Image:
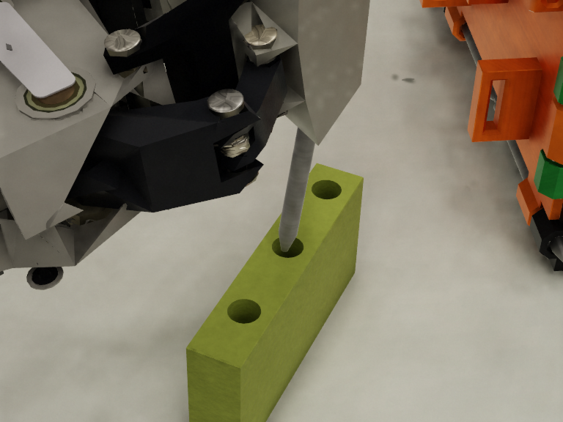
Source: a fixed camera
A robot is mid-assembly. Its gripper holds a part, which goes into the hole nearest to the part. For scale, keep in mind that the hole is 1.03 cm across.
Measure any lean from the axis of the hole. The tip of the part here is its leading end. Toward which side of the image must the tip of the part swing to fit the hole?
Right
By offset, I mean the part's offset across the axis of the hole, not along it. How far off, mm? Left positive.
1.0 mm
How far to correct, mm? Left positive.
-1.0 mm
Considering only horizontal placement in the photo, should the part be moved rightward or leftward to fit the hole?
It should be moved rightward.
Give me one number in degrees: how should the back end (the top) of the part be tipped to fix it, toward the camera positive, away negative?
+6.0°
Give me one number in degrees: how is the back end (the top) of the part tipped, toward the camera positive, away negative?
-6.0°
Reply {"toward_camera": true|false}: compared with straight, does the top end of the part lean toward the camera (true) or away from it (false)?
{"toward_camera": false}
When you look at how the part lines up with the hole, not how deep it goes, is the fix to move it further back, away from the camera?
Yes
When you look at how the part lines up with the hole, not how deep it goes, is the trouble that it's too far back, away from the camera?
No
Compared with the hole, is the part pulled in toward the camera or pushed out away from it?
Pulled in
